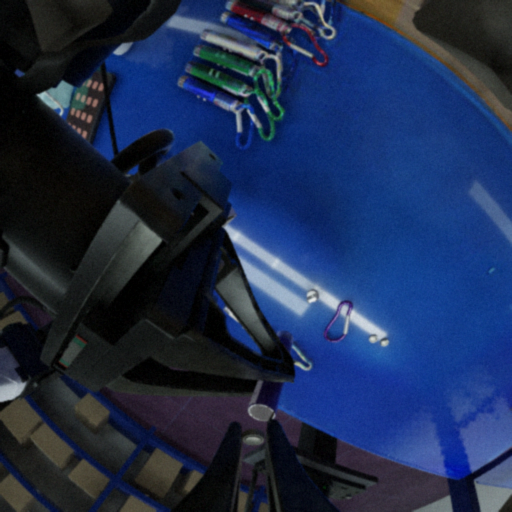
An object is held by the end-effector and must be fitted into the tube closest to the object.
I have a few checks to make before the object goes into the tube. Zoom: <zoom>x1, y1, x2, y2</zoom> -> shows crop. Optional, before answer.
<zoom>210, 370, 310, 470</zoom>
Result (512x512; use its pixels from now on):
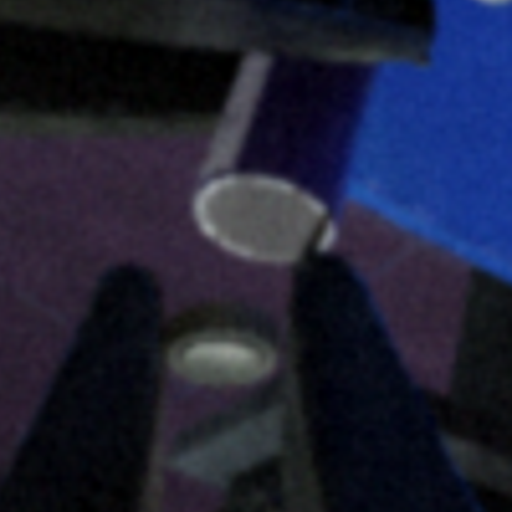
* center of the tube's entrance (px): (263, 219)
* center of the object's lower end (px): (222, 329)
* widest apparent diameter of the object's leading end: 113 px
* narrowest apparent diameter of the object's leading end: 59 px
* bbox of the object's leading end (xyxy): [166, 299, 278, 357]
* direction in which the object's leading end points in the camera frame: [0.01, -0.27, 0.96]
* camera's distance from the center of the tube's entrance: 11.9 cm
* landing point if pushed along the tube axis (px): (264, 209)
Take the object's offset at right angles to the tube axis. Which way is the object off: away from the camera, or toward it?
toward
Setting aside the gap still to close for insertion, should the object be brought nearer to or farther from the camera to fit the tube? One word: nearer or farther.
farther
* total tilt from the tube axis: 14.7°
